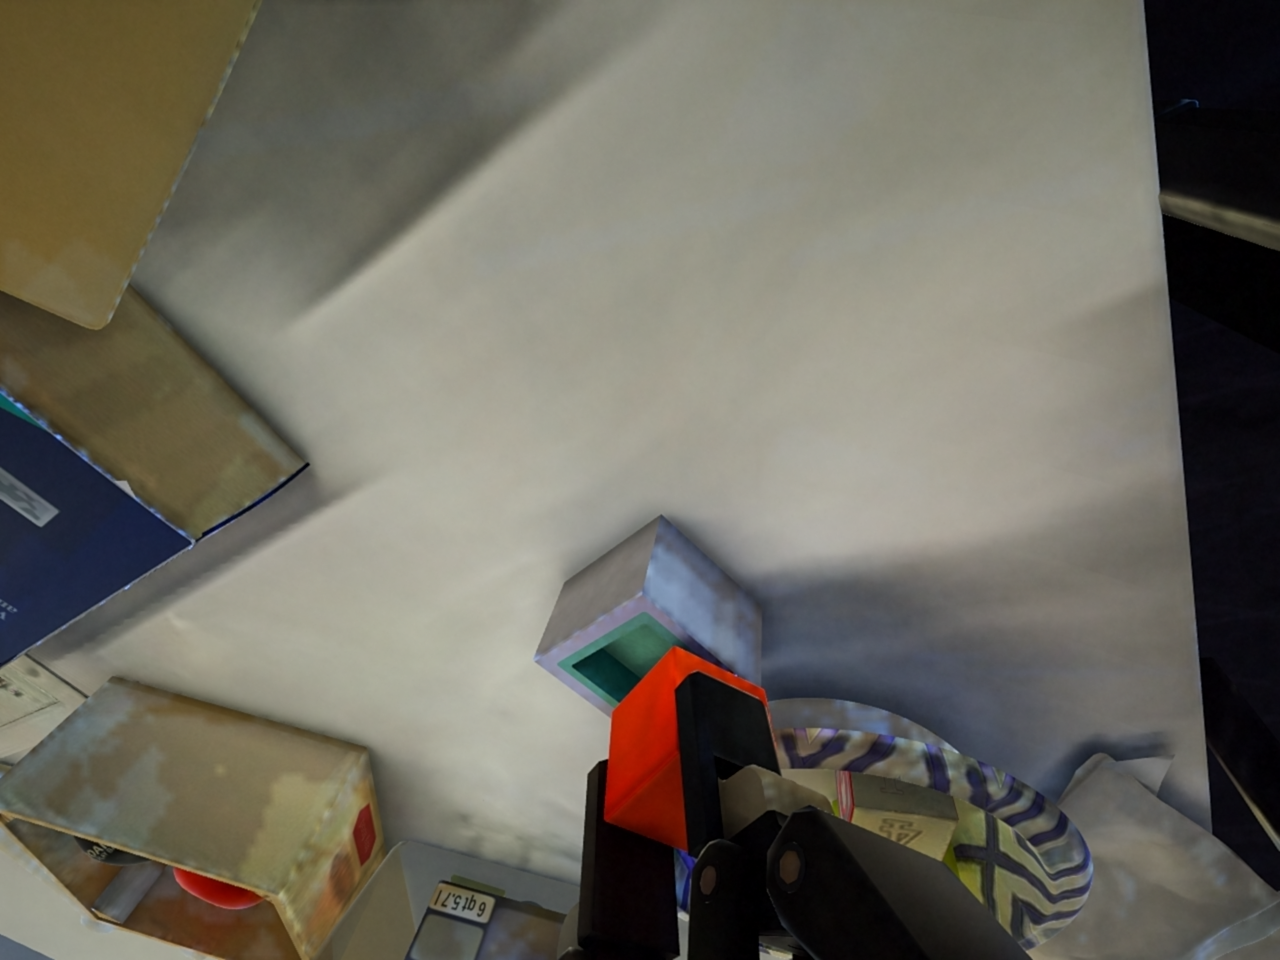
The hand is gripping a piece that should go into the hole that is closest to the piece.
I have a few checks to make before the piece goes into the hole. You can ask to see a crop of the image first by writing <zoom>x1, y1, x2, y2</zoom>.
<zoom>450, 430, 920, 900</zoom>
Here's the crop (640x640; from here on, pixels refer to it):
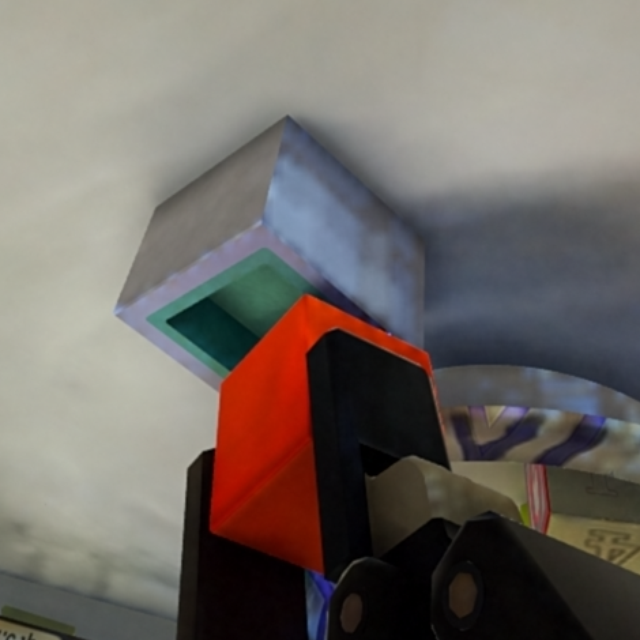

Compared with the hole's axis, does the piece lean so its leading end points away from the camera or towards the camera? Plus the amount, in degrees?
Away, 5°

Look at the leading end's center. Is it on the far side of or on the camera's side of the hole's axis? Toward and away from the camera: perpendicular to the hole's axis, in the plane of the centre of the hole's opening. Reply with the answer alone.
Camera's side

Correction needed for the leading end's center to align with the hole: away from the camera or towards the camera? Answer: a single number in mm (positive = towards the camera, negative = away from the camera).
-1.9

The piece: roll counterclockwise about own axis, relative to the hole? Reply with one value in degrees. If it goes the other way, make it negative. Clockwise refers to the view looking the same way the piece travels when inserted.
12

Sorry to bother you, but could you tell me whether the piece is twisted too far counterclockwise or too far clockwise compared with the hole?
Counterclockwise

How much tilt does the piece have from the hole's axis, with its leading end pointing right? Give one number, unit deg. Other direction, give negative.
-9

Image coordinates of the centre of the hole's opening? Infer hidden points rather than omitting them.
(265, 335)

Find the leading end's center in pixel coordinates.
(322, 367)

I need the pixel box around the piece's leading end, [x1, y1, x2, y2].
[218, 290, 430, 435]

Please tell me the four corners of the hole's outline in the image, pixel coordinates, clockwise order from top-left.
(163, 321), (265, 262), (371, 349), (265, 398)

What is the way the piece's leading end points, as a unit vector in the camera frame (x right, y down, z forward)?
[0.01, -0.49, 0.87]

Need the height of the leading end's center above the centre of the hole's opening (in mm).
6.3 mm

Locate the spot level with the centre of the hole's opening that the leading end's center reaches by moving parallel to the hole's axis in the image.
(326, 341)

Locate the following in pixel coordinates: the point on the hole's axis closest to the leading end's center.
(260, 361)
